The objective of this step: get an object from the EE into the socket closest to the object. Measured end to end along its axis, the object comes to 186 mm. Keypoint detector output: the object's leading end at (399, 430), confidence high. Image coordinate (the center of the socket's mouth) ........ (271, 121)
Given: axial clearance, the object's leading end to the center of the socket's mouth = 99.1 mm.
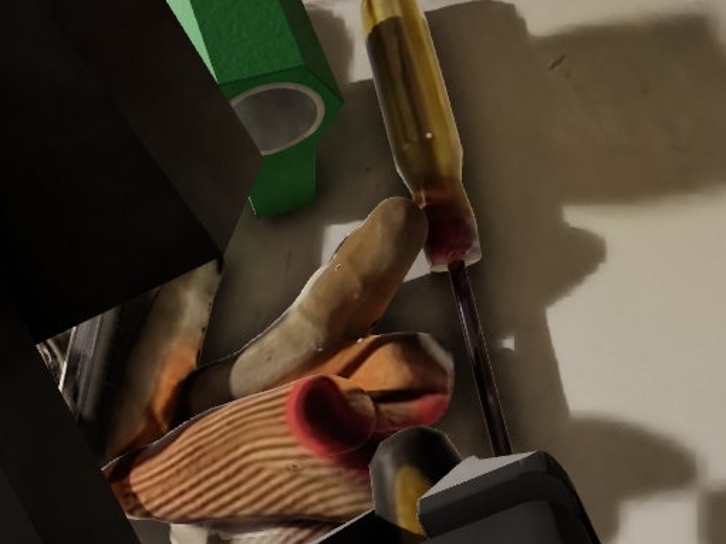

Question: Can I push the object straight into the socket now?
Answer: Not yet. Move the object 3.6 mm left and 5.5 mm to the near side. Then guide it straight in.
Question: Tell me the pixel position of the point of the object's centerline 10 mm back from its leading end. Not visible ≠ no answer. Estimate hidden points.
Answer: (414, 467)
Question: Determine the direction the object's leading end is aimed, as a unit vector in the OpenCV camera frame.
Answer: [-0.38, -0.87, 0.30]
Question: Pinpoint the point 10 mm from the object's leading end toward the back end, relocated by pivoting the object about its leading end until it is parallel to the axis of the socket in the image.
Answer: (413, 467)
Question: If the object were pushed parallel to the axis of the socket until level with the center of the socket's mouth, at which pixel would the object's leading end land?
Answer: (285, 128)
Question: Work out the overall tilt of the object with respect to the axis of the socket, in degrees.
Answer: 0.9°
